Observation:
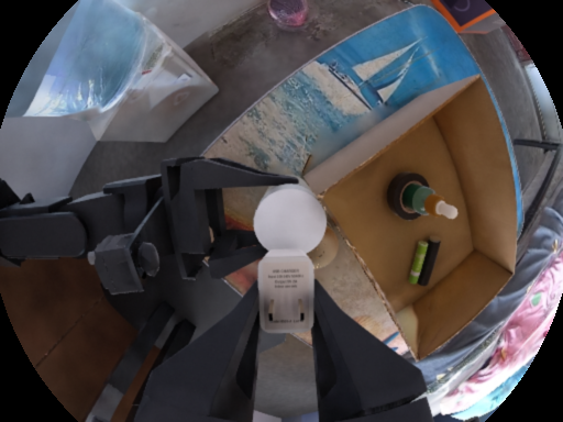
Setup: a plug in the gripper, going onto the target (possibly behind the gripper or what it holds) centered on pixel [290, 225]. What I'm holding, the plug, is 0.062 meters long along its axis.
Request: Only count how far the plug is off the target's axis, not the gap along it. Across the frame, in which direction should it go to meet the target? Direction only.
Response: right
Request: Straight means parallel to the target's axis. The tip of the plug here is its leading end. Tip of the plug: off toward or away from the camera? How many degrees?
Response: Away, 22°
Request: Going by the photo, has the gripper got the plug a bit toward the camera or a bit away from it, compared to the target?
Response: A bit away from the camera, 34.0 mm.
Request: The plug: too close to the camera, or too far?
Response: Too far
